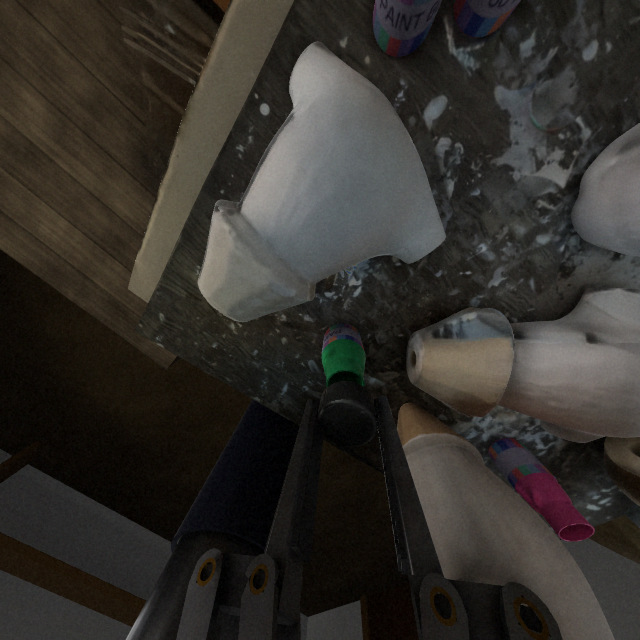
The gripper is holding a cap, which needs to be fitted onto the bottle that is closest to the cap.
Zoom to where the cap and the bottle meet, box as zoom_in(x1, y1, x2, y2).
zoom_in(310, 350, 410, 450)
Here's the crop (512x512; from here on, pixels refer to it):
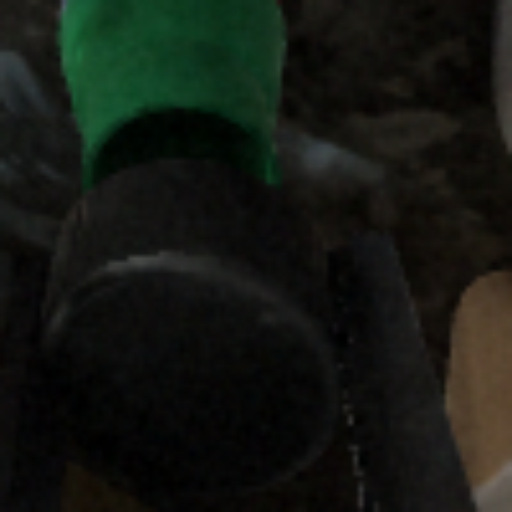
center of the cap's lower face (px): (192, 274)
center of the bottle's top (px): (181, 185)
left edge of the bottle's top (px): (81, 189)
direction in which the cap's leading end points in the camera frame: [0.17, -0.32, 0.93]
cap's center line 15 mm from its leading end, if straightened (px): (199, 371)
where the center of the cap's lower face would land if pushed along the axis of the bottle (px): (186, 198)
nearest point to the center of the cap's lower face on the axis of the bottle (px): (186, 260)
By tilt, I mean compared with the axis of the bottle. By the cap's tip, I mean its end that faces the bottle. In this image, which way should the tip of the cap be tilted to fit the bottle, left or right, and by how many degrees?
Left, 5 degrees
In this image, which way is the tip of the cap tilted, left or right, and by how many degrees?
Right, 5 degrees
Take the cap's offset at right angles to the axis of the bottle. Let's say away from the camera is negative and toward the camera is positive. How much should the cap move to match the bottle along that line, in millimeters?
+2.2 mm
